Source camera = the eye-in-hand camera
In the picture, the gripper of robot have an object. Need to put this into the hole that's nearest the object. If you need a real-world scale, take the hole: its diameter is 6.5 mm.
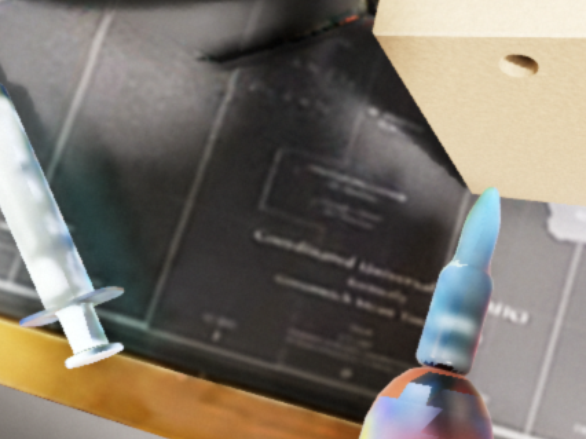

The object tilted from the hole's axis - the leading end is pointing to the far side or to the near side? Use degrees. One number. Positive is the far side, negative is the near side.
+8

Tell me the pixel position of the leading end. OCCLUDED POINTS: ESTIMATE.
[492, 188]

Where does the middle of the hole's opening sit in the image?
[518, 66]

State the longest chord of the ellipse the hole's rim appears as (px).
41

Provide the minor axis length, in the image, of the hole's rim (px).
23

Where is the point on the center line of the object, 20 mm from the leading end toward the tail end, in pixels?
[465, 310]

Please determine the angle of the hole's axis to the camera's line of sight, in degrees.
60

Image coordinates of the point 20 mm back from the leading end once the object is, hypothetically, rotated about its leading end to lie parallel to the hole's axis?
[466, 313]

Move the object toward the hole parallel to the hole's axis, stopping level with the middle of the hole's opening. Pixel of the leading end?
[517, 65]
